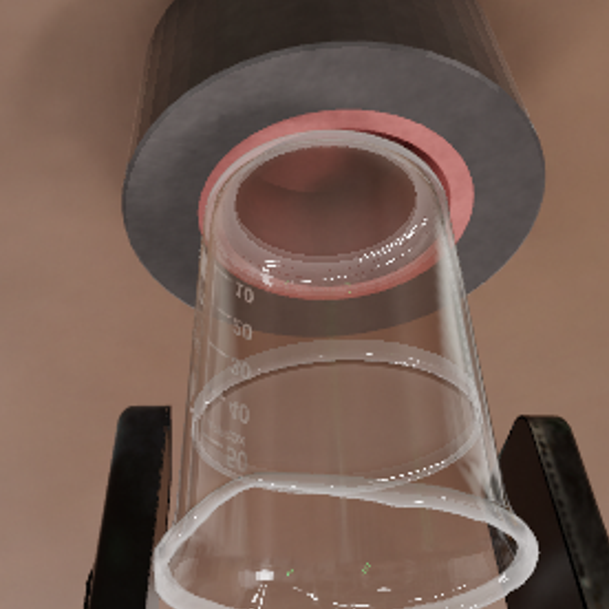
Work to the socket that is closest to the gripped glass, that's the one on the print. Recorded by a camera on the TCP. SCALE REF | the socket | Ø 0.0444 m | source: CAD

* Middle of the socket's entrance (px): (337, 214)
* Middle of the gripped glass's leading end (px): (326, 201)
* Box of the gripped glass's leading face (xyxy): [215, 123, 435, 266]
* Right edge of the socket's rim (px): (451, 201)
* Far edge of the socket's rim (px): (345, 285)
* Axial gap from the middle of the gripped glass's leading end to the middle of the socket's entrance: 4 mm
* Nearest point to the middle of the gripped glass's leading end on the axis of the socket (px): (339, 232)
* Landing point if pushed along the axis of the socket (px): (324, 183)
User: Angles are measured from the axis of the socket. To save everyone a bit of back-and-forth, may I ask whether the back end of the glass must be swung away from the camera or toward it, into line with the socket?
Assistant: Toward
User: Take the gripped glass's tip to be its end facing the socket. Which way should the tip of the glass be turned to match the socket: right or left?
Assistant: Left
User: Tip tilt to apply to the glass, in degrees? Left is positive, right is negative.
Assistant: +3°
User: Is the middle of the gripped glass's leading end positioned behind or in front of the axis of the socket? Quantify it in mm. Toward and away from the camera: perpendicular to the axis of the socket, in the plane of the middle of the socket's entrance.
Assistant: 9 mm in front
